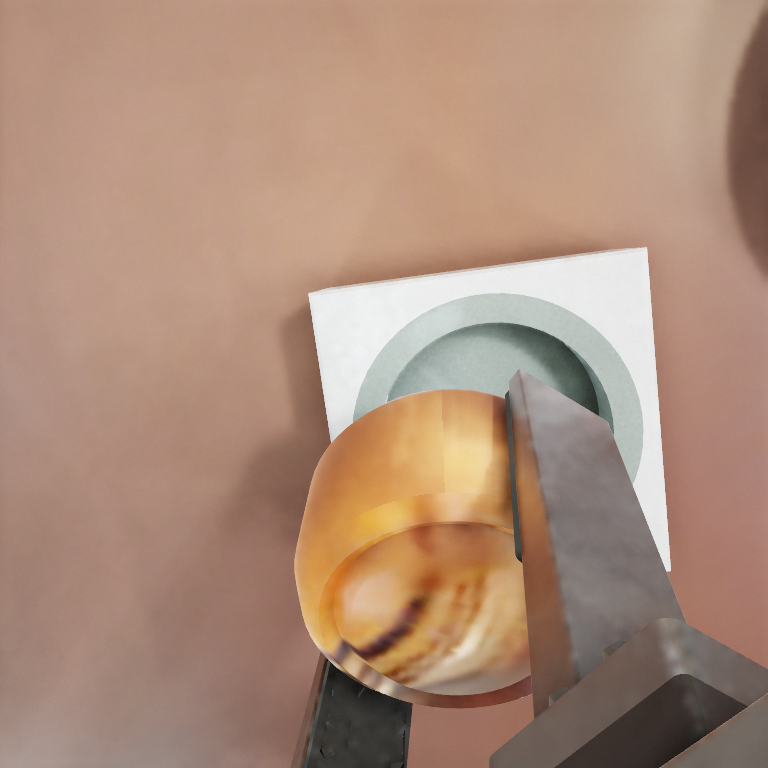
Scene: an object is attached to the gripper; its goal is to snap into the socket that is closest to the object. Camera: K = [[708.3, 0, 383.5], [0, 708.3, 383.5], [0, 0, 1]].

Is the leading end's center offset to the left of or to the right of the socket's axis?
Left
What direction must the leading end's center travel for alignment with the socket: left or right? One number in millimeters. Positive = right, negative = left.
14.6
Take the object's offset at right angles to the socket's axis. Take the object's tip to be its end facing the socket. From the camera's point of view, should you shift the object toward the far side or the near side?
The near side
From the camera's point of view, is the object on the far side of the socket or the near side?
The far side
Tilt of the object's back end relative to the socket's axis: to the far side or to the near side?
Far side
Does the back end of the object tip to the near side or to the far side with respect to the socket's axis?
Far side
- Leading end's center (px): (449, 496)
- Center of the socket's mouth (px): (495, 438)
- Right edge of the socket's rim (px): (613, 419)
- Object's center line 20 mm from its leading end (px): (451, 555)
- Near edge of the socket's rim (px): (476, 324)
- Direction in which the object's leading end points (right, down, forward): [0.06, -0.52, 0.85]
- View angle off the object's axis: 40°
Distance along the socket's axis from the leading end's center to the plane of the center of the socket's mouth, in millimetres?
Can't tell exactly when looking along the axis: probably 20 to 42 mm. A look from the side would settle it.
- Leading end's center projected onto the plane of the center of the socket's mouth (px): (448, 454)
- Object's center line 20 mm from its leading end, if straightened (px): (450, 527)
